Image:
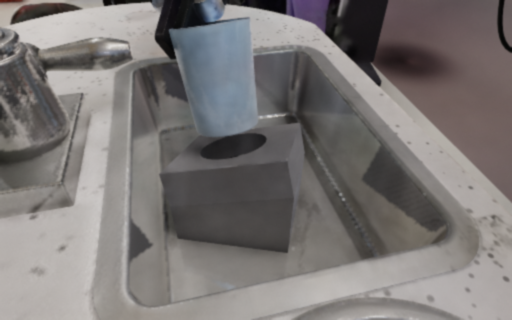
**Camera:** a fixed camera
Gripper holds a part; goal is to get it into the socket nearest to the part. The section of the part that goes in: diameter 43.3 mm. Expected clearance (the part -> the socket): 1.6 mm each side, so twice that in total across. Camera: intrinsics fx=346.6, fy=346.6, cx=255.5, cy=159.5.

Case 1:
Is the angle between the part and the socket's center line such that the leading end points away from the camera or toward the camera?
Away

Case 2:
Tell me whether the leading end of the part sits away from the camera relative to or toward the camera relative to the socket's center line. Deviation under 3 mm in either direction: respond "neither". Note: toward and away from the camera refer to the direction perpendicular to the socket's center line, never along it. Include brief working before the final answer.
Leading end at [227, 126], socket at [233, 145]
Gap along the axis ≈ 13.9 mm
Pushed straight in, it lands at [232, 145]
Its miss has a component of 0.2 px away from the camera
Scale that way ≈ 0.46 px/mm
Offset = 0.2 / 0.46 = 0.4 mm
Final answer: neither
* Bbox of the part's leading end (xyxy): [196, 116, 258, 137]
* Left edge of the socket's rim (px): [200, 153]
